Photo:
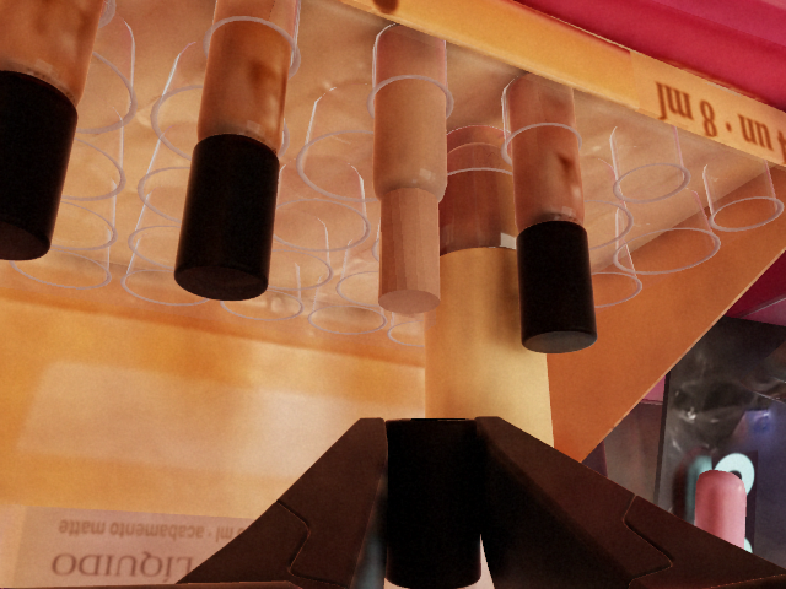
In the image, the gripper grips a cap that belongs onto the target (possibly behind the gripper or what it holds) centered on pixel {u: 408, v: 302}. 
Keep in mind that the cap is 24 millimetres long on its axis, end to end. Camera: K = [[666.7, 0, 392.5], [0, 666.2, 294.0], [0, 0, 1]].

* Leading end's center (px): (430, 419)
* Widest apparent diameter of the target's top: 62 px
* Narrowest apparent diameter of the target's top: 24 px
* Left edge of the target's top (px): (377, 302)
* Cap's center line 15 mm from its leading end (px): (432, 518)
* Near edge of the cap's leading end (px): (431, 420)
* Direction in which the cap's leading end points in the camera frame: [-0.01, -0.99, 0.16]
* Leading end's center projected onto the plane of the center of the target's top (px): (428, 292)
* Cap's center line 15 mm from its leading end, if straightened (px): (431, 519)
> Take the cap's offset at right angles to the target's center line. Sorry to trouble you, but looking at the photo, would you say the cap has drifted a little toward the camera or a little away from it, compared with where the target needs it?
toward
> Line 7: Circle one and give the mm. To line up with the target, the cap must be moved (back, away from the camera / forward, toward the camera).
Back, away from the camera, 4.4 mm
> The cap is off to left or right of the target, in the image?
Right
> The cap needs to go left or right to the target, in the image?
Left
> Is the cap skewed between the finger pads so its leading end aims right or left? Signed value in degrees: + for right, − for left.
0
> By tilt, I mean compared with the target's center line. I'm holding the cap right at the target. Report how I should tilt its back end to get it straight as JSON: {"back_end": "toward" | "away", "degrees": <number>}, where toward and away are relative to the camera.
{"back_end": "toward", "degrees": 15}
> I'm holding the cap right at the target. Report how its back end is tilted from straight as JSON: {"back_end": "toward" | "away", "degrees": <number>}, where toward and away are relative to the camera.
{"back_end": "away", "degrees": 15}
